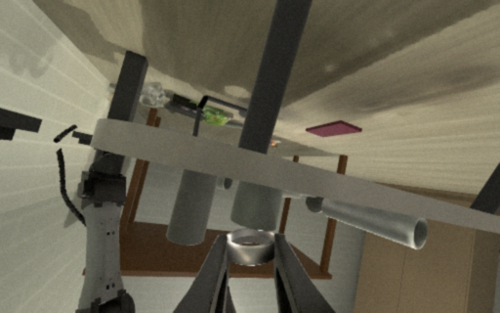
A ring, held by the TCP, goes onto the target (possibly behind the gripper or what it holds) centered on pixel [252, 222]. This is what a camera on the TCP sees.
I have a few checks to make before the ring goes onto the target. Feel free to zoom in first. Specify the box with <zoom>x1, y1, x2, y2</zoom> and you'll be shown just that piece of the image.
<zoom>210, 160, 330, 280</zoom>
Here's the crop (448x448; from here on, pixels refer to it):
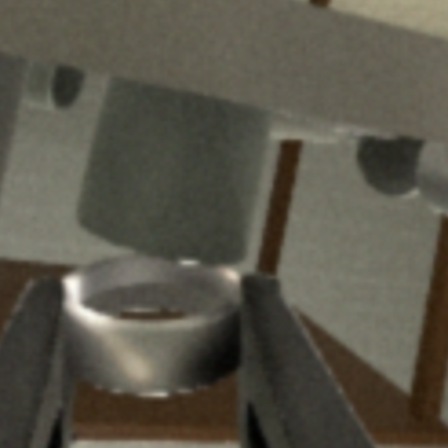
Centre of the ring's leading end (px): (152, 285)
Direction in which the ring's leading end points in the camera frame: [-0.01, -1.00, 0.03]
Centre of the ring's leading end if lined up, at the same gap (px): (152, 268)
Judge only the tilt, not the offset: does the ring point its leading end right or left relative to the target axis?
Left
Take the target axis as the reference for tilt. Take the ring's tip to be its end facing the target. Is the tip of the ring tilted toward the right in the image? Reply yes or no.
no
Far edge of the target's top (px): (164, 214)
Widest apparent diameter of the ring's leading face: 192 px
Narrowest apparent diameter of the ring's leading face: 76 px
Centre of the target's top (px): (159, 233)
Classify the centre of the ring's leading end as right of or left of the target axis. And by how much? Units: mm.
0.4 mm right
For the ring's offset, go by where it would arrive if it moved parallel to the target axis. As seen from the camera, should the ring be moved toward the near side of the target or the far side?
far
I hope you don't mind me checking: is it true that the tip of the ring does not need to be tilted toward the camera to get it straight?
Yes
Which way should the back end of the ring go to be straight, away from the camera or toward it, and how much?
Toward the camera, 4.4 degrees.
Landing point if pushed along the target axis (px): (160, 247)
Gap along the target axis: 5.1 mm
